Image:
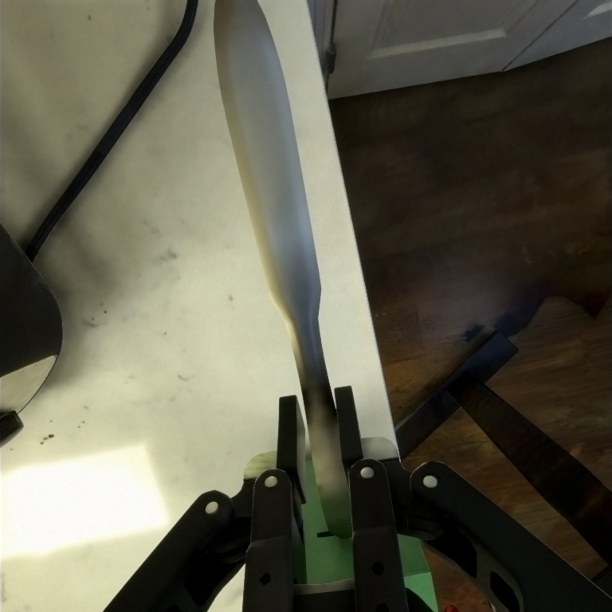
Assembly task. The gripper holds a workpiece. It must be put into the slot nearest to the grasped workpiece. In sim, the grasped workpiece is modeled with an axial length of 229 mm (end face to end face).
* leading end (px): [346, 536]
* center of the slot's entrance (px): [334, 532]
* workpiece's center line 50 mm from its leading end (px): [330, 459]
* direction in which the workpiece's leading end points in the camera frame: [0.18, 0.90, 0.39]

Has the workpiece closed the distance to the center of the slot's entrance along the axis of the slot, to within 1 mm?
yes
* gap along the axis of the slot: 1.0 mm
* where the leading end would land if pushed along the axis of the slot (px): [346, 538]
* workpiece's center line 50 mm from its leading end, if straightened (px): [326, 442]
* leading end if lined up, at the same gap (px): [333, 531]

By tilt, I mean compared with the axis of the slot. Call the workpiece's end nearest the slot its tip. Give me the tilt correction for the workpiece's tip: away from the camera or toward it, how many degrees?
Toward the camera, 15°

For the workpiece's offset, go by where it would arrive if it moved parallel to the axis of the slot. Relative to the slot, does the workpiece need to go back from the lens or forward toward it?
Back from the lens, 5.9 mm.

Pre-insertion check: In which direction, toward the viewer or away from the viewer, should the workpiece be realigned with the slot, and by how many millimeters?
Away from the viewer, 5.9 mm

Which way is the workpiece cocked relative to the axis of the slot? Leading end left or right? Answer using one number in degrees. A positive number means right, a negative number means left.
0
